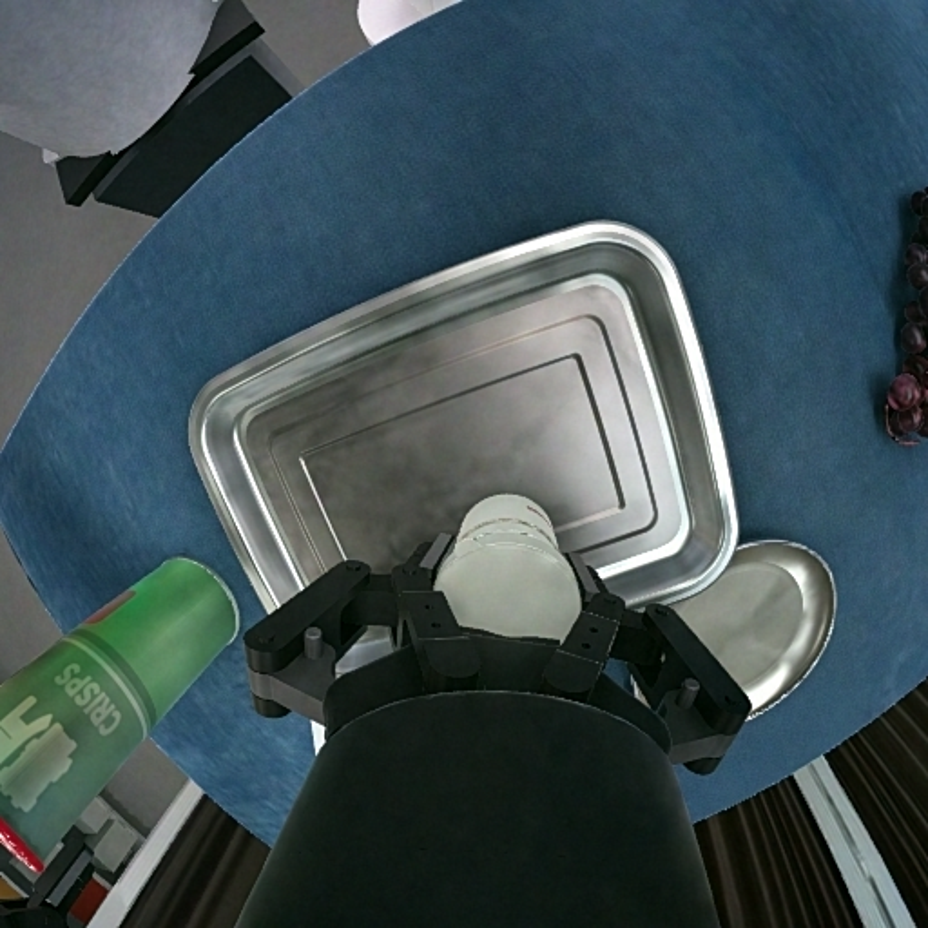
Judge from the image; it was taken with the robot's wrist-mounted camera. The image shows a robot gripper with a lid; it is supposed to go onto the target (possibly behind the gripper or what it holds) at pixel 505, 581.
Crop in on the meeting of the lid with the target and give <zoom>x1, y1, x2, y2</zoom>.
<zoom>380, 440, 630, 690</zoom>
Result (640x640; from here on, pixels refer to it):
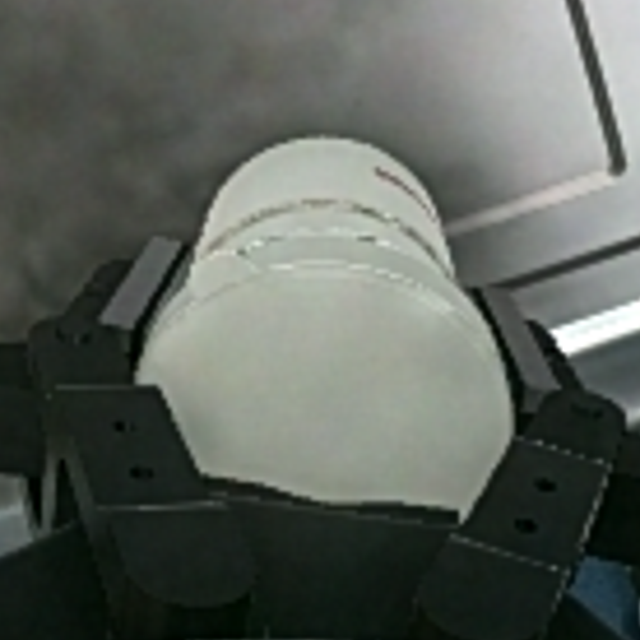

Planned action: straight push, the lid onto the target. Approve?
Not yet. Shift the lid 2.0 mm away from the viewer. Then push it straight on.

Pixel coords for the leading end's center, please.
(320, 405)

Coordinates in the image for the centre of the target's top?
(319, 361)

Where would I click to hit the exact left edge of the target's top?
(174, 357)

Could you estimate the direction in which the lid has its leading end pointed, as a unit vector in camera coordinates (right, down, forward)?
[0.10, -0.23, 0.97]

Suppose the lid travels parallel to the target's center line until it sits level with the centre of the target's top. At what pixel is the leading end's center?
(321, 350)

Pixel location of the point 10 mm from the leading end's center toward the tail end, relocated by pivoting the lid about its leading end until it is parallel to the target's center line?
(319, 442)
